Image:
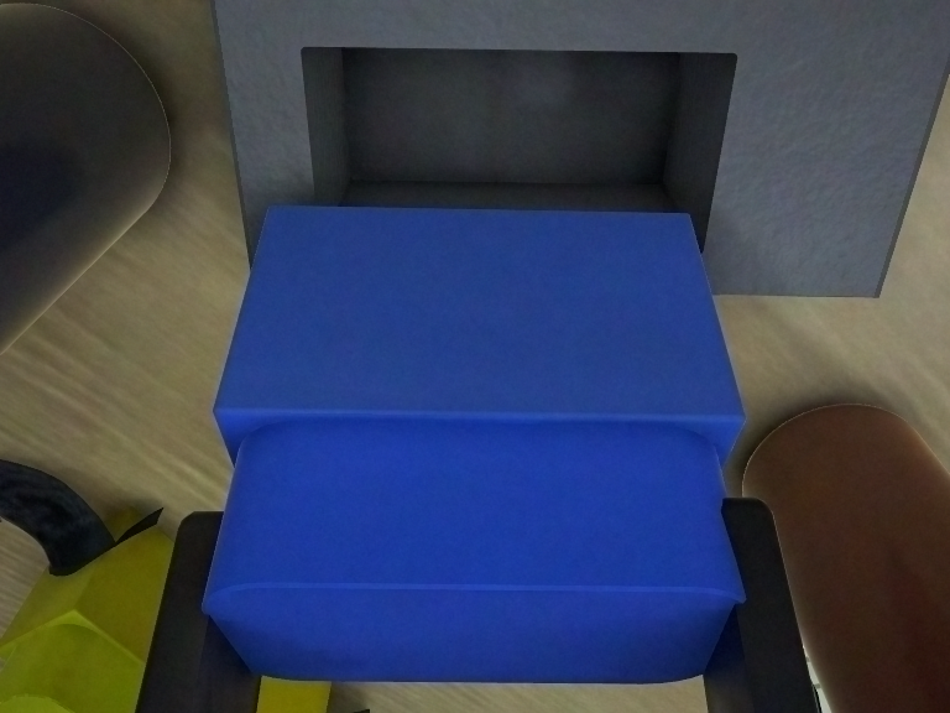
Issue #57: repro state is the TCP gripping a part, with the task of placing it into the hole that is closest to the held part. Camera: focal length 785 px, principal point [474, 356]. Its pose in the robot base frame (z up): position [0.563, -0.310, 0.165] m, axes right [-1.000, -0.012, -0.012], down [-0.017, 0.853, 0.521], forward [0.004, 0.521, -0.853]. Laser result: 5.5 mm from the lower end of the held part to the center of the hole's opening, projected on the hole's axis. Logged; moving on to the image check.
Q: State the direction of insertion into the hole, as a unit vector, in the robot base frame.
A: [0.00, 0.00, -1.00]
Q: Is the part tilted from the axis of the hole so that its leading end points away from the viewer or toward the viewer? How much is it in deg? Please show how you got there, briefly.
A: Leading end at [477, 285]
50 mm back along its center line: [477, 573]
If it were straight, that would be at [473, 490]
The difference has a component of 97.2 px away from the viewer
At about 6.45 px/mm, that's 97.2 / 6.45 = 15.1 mm
Its tail end leans asin(15.1 / 50) = 18° that way, so its leading end points toward the viewer
Answer: toward, 18 deg
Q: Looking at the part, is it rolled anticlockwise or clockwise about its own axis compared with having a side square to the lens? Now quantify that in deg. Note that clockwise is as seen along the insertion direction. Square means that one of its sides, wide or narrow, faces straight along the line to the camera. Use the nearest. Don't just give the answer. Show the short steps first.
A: Across its leading end, its midline runs from [283, 281] to [669, 288]
Square to the camera, that would run from [284, 285] to [670, 284]
So it's rolled about 2° clockwise
Answer: clockwise, 2 deg
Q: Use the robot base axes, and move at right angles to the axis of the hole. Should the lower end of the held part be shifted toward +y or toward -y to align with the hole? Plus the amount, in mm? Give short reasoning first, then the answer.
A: Move to the right ≈ 6.5 mm, along [-1.00, -0.05, 0.00]
Move away from the viewer ≈ -19.0 mm, along [-0.05, 1.00, 0.00]
y: 6.5 × -0.05 + -19.0 × 1.0 = -19.3 mm
Answer: -y, 19.3 mm
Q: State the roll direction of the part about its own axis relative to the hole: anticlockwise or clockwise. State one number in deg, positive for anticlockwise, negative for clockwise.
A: -1
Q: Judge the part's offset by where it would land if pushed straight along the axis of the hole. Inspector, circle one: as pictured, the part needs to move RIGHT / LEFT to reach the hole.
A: Right
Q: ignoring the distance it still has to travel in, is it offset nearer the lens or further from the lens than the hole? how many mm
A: further from the lens, 19.0 mm
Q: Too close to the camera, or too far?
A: Too far.
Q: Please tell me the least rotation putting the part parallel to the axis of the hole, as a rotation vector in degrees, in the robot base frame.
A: [18, 1, 0]
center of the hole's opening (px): [514, 157]
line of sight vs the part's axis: 44 deg
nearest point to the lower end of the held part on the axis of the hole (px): [516, 169]
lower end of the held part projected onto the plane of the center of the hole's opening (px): [477, 270]
